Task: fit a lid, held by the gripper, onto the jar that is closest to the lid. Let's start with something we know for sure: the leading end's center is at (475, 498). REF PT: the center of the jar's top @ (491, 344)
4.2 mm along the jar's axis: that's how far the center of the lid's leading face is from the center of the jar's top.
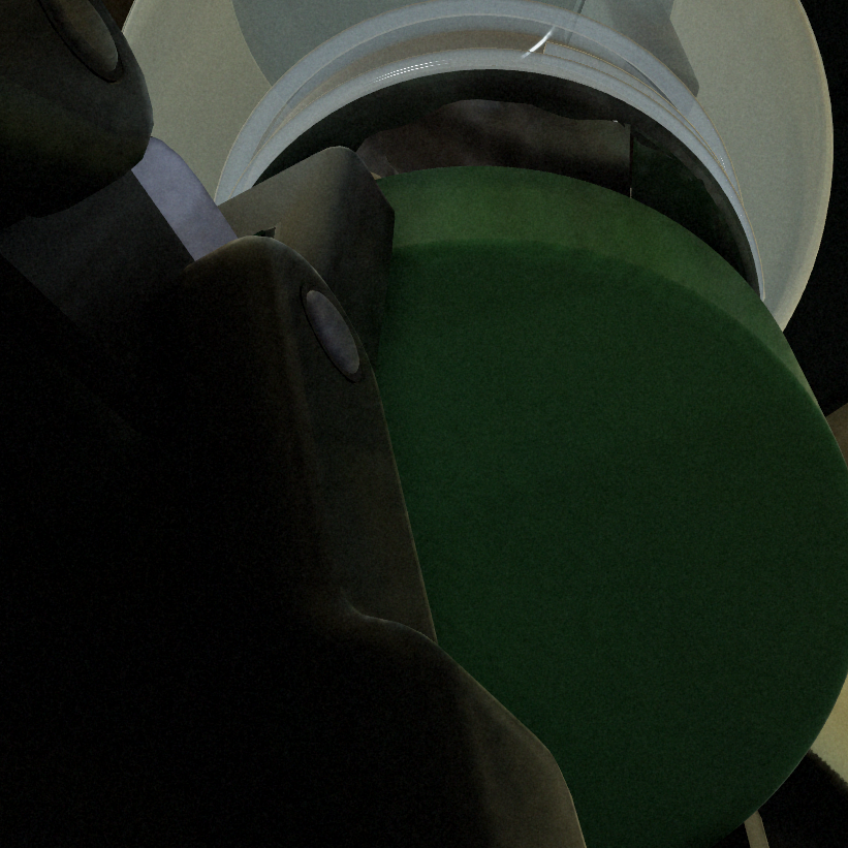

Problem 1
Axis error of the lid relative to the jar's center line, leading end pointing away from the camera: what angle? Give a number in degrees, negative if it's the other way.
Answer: 4
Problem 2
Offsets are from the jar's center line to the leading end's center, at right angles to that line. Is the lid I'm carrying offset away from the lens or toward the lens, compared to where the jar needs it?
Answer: It's offset away from the lens.
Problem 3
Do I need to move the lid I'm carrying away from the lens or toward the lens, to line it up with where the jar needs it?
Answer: I need to move it toward the lens.
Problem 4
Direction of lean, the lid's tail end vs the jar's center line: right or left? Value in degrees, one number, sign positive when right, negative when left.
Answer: 0
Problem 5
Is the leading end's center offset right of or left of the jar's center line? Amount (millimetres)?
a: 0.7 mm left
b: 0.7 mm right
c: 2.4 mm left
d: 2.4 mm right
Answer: c
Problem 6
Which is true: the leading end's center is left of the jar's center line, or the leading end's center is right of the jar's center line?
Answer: left
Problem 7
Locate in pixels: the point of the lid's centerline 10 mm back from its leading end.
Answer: (479, 558)
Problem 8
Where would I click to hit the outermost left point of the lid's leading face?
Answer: (124, 529)
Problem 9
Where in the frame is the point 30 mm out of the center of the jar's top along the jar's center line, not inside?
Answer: (511, 542)
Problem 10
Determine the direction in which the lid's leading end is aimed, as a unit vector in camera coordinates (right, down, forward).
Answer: [-0.08, -0.32, 0.94]
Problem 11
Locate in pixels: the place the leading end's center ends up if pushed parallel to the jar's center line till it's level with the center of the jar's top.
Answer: (474, 473)
